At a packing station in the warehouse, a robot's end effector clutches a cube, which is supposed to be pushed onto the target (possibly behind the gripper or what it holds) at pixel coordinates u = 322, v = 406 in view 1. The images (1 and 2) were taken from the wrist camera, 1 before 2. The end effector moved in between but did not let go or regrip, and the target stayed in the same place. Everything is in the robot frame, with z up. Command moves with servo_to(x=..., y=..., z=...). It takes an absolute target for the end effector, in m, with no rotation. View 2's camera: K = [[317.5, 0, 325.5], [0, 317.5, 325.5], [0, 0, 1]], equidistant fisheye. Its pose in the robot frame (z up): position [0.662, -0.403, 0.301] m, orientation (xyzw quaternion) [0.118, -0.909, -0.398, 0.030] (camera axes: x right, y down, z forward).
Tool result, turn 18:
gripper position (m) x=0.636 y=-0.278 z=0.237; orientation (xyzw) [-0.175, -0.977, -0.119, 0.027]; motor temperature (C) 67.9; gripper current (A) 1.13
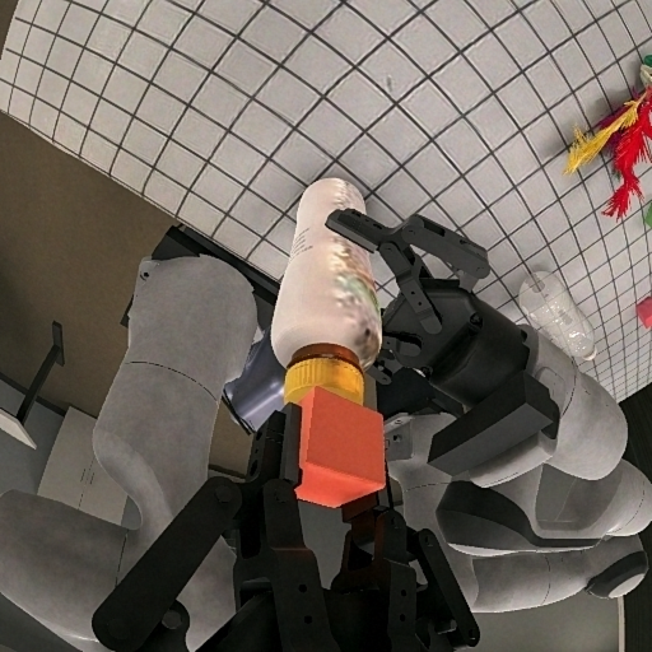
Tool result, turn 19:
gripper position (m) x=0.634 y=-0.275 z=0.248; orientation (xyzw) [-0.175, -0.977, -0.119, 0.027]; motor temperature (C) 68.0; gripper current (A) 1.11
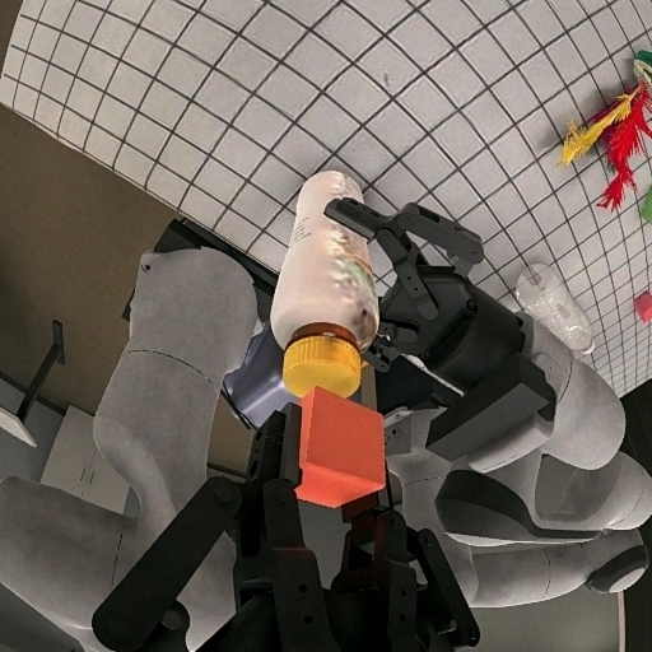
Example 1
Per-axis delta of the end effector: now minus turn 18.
x=-0.002 y=0.003 z=0.011
